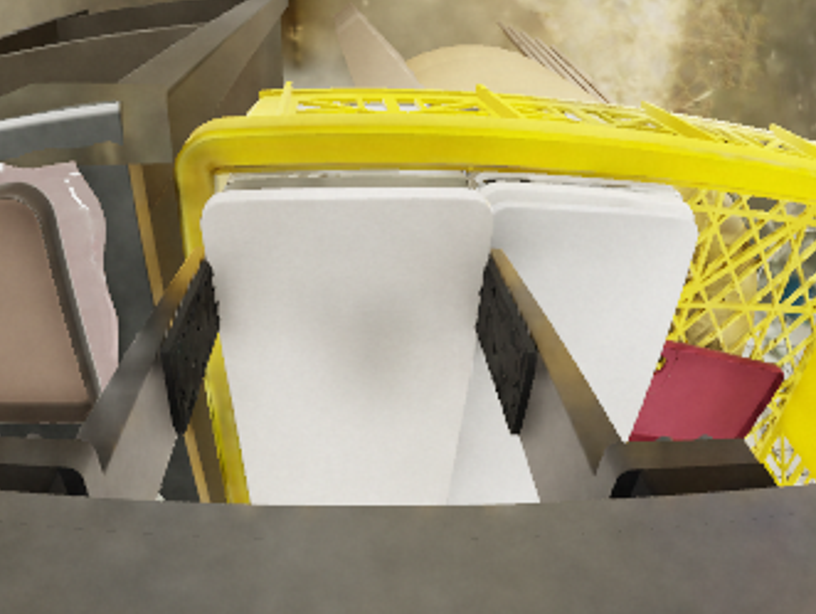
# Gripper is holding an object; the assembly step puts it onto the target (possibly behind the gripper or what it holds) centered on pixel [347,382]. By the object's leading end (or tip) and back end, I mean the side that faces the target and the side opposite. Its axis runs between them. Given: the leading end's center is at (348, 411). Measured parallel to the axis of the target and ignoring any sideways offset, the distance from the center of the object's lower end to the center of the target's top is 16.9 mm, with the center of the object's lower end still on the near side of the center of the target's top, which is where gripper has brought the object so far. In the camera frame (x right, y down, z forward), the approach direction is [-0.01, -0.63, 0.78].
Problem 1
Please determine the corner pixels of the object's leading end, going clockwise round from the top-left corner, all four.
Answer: (198, 191), (492, 188), (435, 540), (262, 540)

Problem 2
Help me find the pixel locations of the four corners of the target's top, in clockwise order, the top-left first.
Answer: (218, 177), (475, 175), (429, 516), (261, 519)

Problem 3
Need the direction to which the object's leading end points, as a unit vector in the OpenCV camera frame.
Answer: [0.02, -0.68, 0.73]

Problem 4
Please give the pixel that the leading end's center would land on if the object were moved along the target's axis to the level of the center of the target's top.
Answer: (346, 379)

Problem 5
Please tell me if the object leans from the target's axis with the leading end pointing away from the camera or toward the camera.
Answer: toward

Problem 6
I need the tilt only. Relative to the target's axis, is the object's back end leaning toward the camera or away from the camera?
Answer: away

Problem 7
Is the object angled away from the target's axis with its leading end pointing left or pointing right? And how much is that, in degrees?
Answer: right, 1.9°

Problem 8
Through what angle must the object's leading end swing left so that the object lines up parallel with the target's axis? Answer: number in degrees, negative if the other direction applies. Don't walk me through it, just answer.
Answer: +1.9

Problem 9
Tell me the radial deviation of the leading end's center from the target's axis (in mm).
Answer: 1.6 mm
